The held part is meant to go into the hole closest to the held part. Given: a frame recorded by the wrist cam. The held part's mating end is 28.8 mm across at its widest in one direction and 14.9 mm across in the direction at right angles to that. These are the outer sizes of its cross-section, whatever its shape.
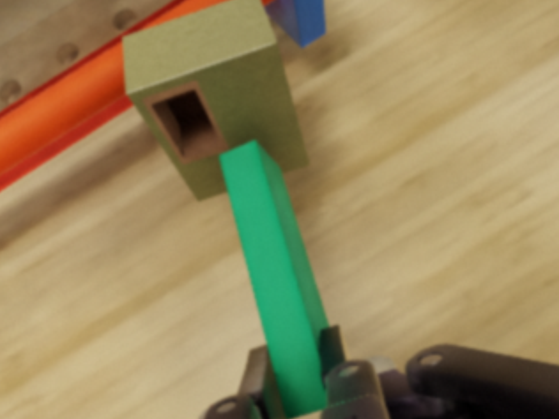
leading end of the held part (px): (251, 161)
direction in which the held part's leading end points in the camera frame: [-0.27, -0.89, 0.37]
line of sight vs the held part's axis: 63°
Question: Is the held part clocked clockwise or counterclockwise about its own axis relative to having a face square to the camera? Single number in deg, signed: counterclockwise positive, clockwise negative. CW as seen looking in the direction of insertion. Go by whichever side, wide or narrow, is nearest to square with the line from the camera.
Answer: +15
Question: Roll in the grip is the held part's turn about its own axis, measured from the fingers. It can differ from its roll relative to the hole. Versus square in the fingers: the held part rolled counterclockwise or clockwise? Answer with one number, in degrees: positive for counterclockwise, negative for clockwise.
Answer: +9
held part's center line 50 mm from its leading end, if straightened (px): (281, 275)
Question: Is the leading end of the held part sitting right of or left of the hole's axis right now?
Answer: right
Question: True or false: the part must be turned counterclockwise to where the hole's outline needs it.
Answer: False
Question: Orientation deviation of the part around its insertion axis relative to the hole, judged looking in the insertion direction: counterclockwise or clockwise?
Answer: counterclockwise
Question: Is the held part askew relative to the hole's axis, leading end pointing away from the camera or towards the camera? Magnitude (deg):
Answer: towards, 14°
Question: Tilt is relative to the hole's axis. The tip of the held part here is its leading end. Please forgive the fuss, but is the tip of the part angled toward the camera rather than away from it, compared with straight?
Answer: Yes
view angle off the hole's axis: 44°
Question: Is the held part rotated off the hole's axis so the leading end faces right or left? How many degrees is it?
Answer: left, 2°
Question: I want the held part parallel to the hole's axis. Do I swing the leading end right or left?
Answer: right
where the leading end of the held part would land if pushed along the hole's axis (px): (246, 146)
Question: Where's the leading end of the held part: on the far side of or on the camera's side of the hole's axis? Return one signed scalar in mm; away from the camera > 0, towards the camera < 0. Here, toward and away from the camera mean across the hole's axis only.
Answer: +16.3
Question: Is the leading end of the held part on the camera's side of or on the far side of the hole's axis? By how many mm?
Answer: far side, 16.3 mm
